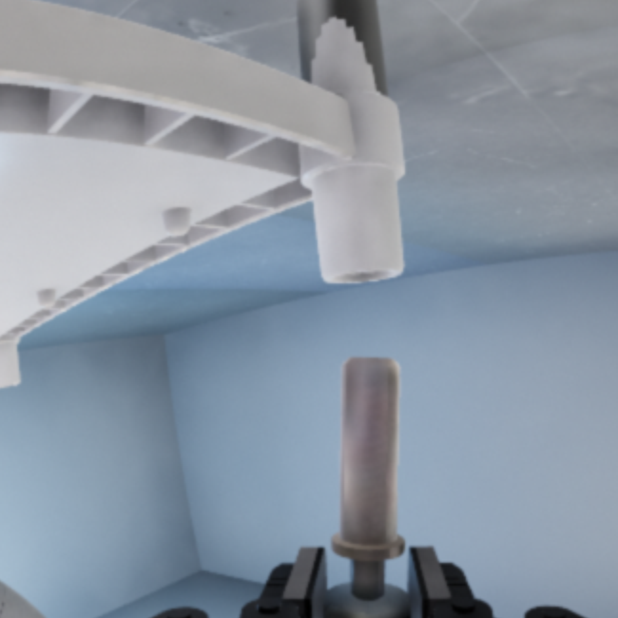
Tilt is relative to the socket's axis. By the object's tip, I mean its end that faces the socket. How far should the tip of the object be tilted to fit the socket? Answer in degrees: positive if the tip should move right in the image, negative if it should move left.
-8°
